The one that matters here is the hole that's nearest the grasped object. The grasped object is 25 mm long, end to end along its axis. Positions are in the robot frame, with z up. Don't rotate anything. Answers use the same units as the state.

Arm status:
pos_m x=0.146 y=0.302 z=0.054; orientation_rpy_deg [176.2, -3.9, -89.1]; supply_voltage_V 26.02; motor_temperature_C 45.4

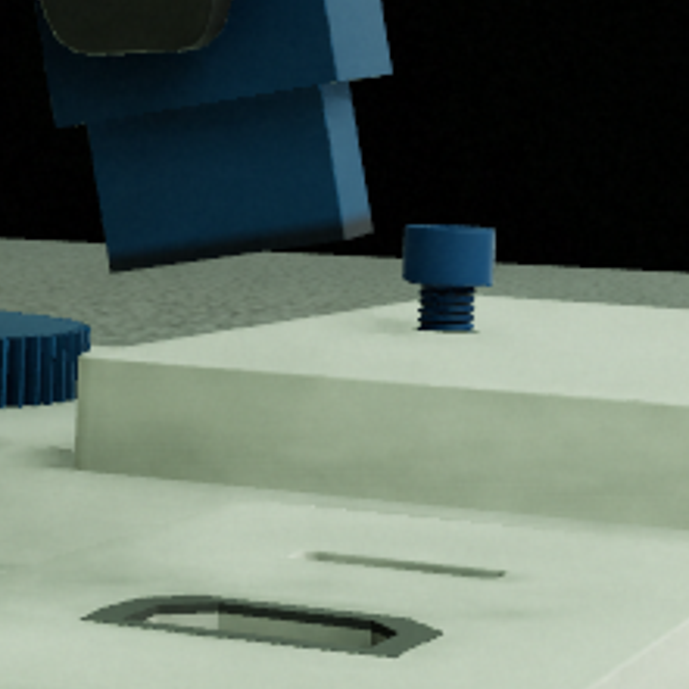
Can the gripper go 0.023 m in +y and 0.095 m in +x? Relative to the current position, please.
x=0.095 y=0.023 z=0.000
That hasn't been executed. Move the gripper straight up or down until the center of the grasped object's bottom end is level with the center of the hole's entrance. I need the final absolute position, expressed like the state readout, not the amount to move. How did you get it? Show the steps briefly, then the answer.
Now at x=0.146 y=0.302 z=0.054
Move by x=0.000 y=0.000 z=-0.026
x: 0.146 + 0.000 = 0.146
y: 0.302 + 0.000 = 0.302
z: 0.054 - 0.026 = 0.028
Answer: x=0.146 y=0.302 z=0.028
